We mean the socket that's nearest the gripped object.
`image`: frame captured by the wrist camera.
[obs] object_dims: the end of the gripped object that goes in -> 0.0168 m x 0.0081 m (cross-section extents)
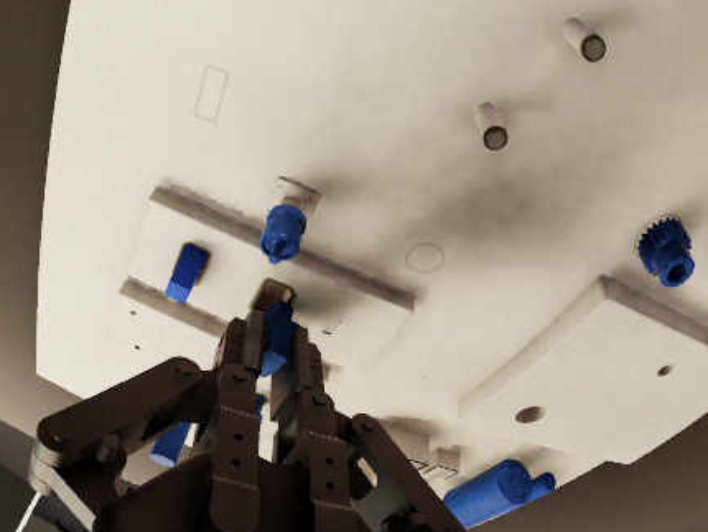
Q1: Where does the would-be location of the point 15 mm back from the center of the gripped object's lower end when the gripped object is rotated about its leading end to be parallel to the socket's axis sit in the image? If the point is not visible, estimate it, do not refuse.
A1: (269, 338)

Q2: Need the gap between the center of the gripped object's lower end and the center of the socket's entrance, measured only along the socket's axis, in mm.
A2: 3.0

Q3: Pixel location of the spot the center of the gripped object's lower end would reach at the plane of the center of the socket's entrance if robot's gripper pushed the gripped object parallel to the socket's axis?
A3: (278, 306)

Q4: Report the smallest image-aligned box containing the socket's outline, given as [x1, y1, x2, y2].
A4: [253, 281, 291, 315]

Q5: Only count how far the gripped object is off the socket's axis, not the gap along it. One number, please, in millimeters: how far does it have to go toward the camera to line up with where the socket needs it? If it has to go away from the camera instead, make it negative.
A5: +2.8 mm

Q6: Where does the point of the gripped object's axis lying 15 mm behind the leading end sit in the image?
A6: (270, 341)

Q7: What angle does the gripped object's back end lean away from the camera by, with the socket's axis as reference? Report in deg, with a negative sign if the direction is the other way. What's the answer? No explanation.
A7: 6

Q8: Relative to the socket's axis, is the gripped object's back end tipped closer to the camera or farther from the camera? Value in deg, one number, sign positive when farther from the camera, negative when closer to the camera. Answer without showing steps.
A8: 6

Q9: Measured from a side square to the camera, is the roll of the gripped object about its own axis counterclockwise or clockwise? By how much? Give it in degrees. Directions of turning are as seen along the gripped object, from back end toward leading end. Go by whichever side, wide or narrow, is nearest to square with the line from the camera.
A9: 29 degrees clockwise

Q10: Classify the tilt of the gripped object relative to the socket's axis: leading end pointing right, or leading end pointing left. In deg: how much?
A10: 4 degrees left

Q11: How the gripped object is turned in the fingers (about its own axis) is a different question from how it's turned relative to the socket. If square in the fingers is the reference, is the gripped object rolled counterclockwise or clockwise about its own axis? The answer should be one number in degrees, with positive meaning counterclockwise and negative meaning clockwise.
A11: -14

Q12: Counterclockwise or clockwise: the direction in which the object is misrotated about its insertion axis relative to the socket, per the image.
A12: clockwise

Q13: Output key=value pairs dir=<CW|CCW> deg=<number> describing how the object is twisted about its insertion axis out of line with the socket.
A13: dir=CW deg=14

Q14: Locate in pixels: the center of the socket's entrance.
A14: (272, 300)

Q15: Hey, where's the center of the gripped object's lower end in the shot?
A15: (277, 311)
